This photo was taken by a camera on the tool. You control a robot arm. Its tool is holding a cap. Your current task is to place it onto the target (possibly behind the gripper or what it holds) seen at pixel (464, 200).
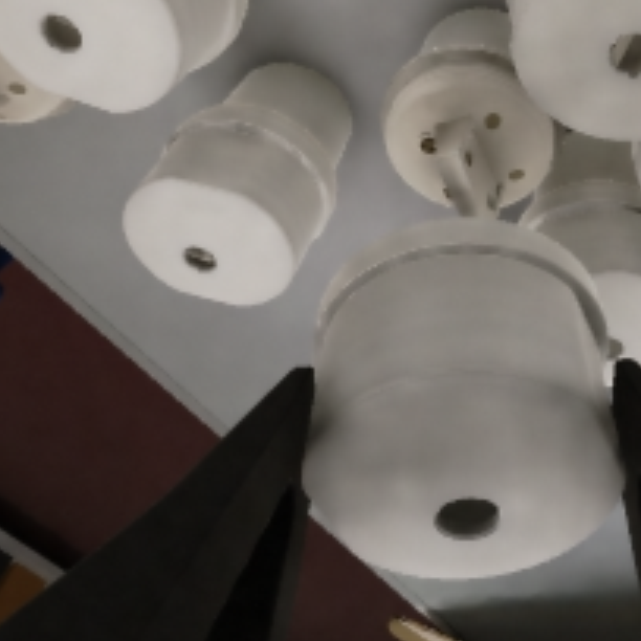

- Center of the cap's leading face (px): [460, 330]
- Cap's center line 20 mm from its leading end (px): [465, 438]
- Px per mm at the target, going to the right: 4.5
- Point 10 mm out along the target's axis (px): [457, 233]
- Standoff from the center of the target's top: 33.0 mm
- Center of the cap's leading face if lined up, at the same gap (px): [437, 327]
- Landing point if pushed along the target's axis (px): [482, 201]

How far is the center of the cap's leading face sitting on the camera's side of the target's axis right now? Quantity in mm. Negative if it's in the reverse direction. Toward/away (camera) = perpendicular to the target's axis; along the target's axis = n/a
0.6

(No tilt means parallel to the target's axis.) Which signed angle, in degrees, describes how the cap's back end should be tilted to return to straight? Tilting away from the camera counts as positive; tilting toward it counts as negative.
+7°
